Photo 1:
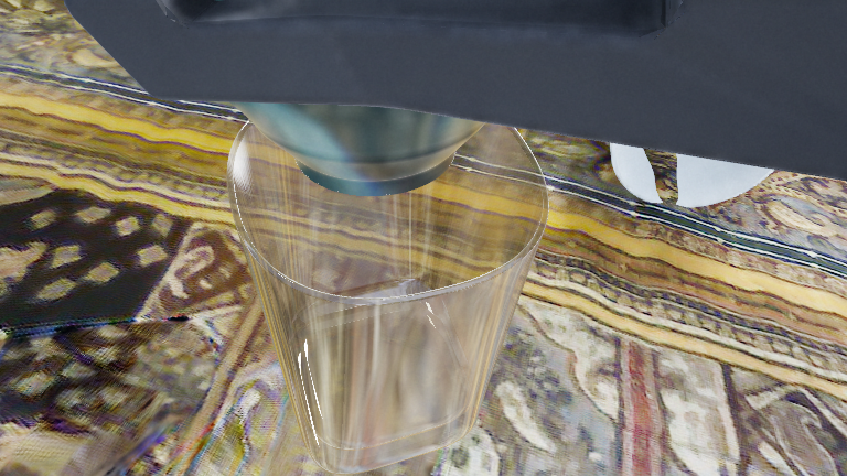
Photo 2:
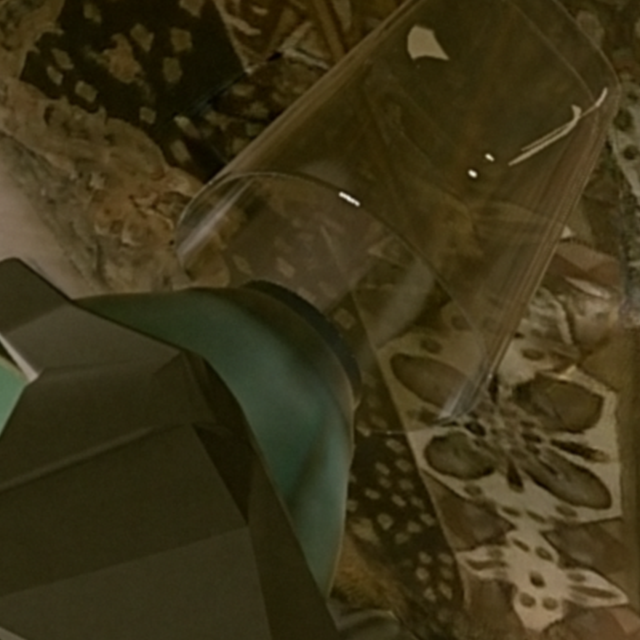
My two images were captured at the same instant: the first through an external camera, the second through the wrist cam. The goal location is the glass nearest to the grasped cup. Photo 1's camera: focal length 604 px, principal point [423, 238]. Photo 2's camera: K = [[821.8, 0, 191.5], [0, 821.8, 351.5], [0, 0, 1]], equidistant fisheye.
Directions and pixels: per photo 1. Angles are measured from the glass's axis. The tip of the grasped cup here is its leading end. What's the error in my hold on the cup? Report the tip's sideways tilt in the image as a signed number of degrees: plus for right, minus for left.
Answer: 4°
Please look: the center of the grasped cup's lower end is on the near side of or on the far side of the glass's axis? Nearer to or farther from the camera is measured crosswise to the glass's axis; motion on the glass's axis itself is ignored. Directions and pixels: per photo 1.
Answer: Near side
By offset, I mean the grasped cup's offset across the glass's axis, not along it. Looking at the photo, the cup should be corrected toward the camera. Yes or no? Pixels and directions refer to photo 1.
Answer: No
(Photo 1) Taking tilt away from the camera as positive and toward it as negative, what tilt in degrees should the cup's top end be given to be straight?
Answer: -7°
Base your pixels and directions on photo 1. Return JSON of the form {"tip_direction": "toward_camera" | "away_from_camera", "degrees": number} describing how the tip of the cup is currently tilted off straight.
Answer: {"tip_direction": "toward_camera", "degrees": 7}
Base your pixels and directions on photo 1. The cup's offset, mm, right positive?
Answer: -2.8 mm
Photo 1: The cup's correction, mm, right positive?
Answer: 2.8 mm
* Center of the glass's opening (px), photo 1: [388, 169]
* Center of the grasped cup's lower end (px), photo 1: [375, 146]
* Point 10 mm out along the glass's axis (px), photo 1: [389, 134]
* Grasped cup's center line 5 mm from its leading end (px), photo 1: [374, 125]
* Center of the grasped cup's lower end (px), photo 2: [293, 349]
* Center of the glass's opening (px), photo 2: [320, 316]
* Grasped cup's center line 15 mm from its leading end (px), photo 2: [243, 398]
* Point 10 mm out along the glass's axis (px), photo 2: [293, 352]
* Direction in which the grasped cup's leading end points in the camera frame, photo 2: [0.68, -0.60, 0.42]
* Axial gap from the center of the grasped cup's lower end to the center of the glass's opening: 7.8 mm
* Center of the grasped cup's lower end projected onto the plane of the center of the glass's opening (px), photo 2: [314, 322]
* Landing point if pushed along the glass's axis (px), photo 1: [375, 173]
